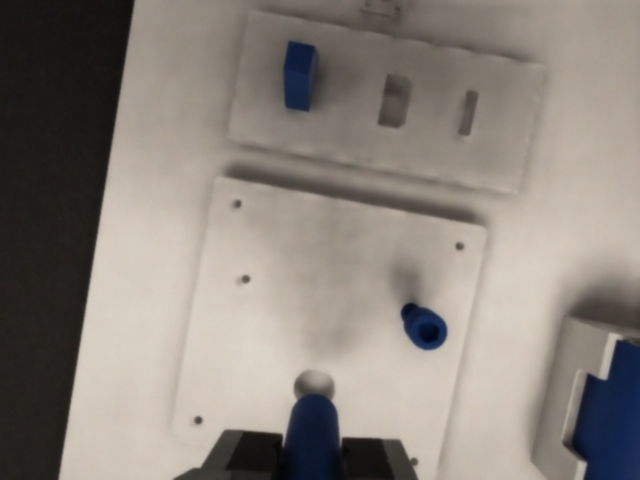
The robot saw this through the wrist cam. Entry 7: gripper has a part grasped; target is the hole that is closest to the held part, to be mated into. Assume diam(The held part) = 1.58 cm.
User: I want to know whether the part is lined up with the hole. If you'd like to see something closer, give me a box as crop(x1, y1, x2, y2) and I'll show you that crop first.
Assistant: crop(210, 280, 410, 480)
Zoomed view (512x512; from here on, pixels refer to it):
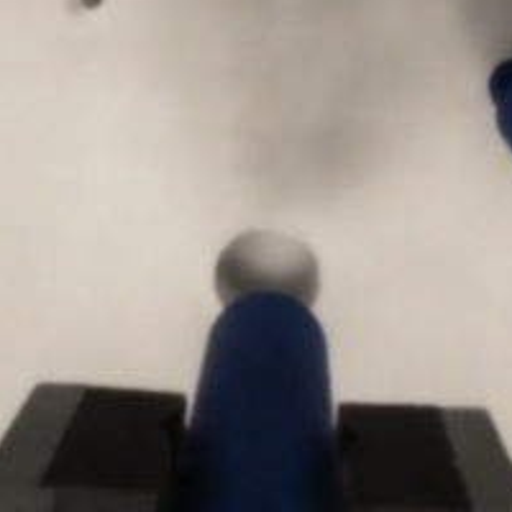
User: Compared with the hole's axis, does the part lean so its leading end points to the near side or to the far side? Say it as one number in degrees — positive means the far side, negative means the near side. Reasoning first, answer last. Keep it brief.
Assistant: If it were straight, the part would be seen about 34° from end-on
It's seen about 27° from end-on
Its rear end leans 34 - 27 = 7° to the near side, so its leading end points to the far side
Final answer: 7
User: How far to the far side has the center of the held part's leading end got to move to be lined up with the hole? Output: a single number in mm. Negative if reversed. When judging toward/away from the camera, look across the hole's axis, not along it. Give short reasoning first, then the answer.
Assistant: Leading end at [266, 352], hole at [267, 278]
Gap along the axis ≈ 21.3 mm
Pushed straight in, it lands at [270, 266]
Its miss has a component of 13.0 px to the near side
Scale that way ≈ 6.17 px/mm
Offset = 13.0 / 6.17 = 2.1 mm
Final answer: 2.1
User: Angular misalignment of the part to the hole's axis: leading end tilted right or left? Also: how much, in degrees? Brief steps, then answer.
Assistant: Leading end at [266, 352]
20 mm back along its center line: [259, 453]
If it were straight, that would be at [261, 477]
The difference has a component of 2.6 px left
At about 9.65 px/mm, that's 2.6 / 9.65 = 0.3 mm
Its rear end leans asin(0.3 / 20) = 1° that way, so its leading end points right
Final answer: right, 1°
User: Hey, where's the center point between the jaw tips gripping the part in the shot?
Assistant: [259, 462]
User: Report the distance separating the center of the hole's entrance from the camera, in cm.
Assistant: 13.4 cm
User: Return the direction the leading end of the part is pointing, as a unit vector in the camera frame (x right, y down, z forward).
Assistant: [0.02, 0.08, 1.00]
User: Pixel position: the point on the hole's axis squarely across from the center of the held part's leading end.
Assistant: [262, 368]
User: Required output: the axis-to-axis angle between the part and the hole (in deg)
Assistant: 7°
